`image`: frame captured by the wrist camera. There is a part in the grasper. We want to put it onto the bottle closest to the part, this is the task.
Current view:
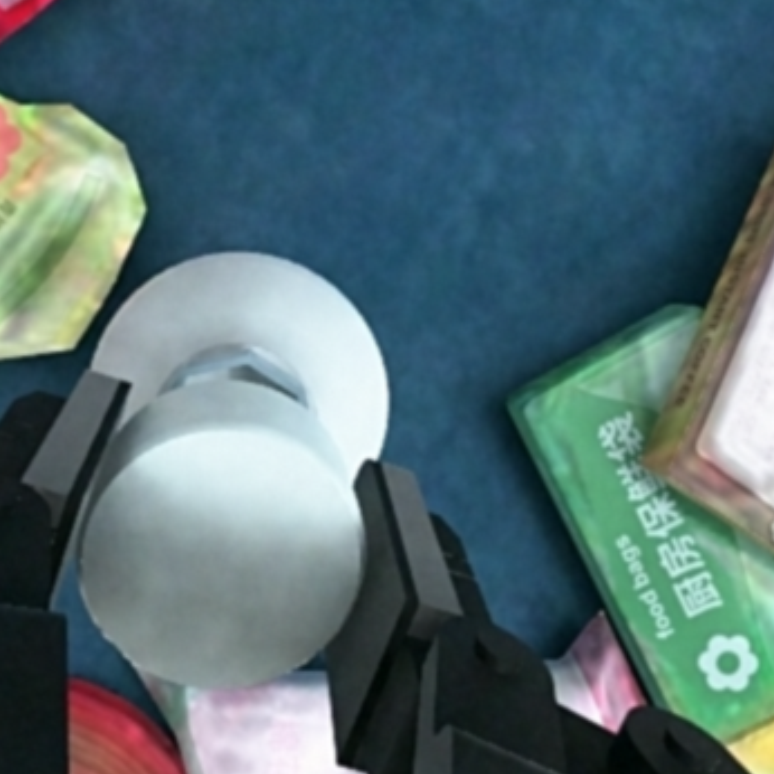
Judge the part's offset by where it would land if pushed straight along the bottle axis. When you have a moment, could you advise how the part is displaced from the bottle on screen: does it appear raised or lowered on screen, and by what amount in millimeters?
Lowered, 2.8 mm

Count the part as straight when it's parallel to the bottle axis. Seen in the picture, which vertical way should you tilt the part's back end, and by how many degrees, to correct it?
Up, 11°

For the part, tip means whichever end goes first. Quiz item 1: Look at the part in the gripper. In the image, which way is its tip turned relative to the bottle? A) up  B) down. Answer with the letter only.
A
